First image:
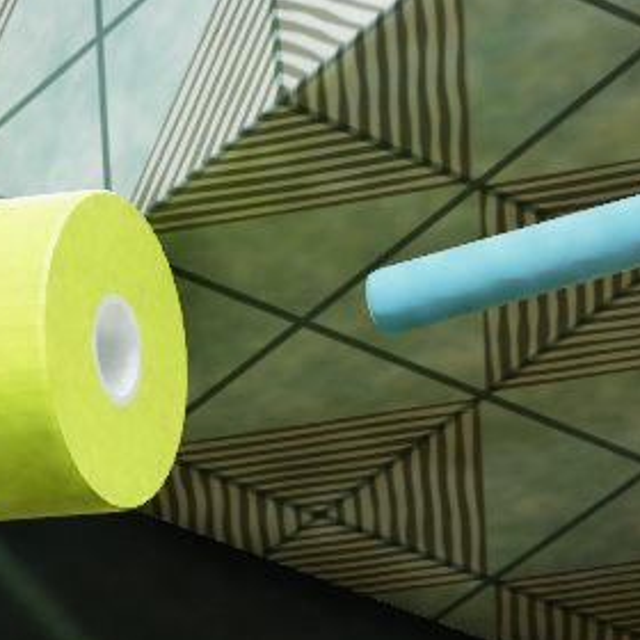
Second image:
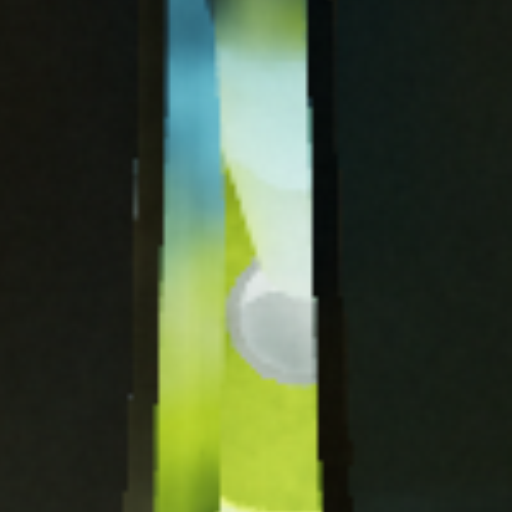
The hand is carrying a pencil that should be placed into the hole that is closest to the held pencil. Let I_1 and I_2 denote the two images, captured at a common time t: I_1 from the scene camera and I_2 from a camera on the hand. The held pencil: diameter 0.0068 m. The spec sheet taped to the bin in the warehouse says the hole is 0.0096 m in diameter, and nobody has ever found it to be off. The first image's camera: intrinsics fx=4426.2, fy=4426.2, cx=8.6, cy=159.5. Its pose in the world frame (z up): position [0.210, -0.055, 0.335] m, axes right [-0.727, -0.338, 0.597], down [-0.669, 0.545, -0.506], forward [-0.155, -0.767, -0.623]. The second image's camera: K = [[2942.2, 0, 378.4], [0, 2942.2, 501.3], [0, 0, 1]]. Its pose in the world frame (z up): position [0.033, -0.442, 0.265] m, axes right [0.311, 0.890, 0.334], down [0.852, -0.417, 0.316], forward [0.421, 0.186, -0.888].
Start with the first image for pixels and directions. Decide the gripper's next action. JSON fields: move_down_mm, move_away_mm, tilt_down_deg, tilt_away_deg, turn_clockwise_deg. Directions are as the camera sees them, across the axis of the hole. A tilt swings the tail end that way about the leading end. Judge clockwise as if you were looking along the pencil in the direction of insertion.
{"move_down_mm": 2.0, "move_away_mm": -2.1, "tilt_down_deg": 10, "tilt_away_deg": -6, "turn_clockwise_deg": 0}
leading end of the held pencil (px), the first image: (374, 305)
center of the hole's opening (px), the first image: (117, 349)
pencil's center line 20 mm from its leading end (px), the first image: (561, 253)
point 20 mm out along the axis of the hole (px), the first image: (294, 333)
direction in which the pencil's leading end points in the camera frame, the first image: [-0.89, 0.27, 0.36]
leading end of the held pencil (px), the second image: (306, 252)
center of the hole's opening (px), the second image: (298, 315)
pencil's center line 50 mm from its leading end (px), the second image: (298, 179)
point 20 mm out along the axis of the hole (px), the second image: (326, 256)
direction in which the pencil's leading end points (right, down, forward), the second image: [-0.02, -0.01, 1.00]
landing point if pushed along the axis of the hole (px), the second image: (268, 335)
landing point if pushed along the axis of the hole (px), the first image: (125, 329)
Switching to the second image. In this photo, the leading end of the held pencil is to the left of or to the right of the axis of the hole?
left
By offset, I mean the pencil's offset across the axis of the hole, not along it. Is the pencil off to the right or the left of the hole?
It's off to the left.
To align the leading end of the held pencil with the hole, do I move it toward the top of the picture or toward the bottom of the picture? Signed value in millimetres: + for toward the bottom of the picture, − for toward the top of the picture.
-1.7
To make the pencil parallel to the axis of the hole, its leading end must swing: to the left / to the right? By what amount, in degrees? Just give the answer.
left, 7°
